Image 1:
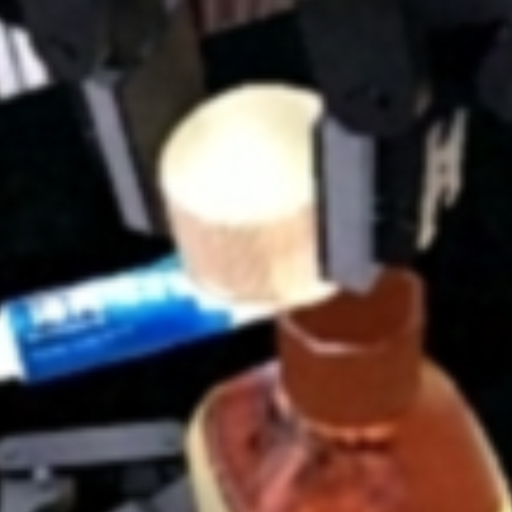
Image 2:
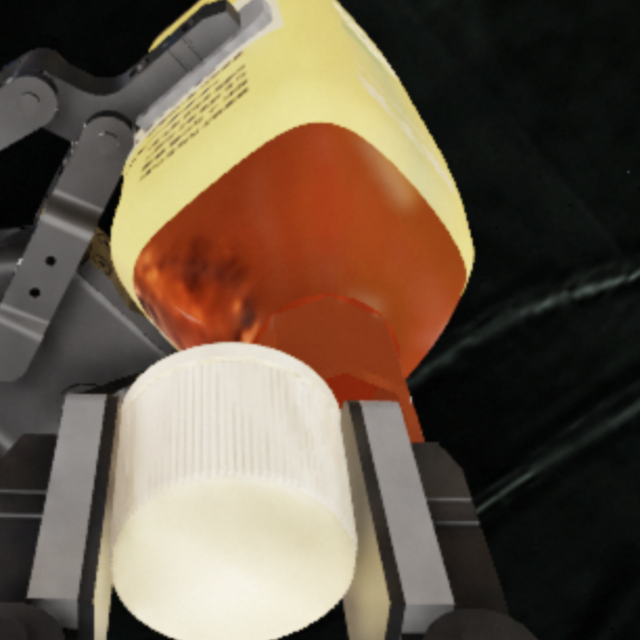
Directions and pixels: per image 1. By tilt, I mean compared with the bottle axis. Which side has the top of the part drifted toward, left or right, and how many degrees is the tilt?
Left, 4°
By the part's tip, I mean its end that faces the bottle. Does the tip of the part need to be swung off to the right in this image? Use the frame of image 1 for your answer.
No.
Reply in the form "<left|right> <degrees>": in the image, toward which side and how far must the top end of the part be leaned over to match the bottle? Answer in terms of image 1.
right 4
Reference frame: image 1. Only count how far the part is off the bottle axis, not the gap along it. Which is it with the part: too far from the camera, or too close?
Too far from the camera, 10 mm.
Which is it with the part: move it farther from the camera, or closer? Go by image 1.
Move it closer to the camera, 10 mm.
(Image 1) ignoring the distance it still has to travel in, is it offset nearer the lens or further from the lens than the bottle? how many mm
further from the lens, 10 mm
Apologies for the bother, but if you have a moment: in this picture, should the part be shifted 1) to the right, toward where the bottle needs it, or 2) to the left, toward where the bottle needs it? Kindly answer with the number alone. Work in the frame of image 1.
1
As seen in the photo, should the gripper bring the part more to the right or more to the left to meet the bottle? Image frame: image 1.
It should bring it more to the right.
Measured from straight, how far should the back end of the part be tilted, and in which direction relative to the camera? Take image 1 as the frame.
7°, away from the camera
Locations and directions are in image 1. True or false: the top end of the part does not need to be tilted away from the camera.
False
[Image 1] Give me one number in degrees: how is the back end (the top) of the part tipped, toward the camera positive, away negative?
+7°
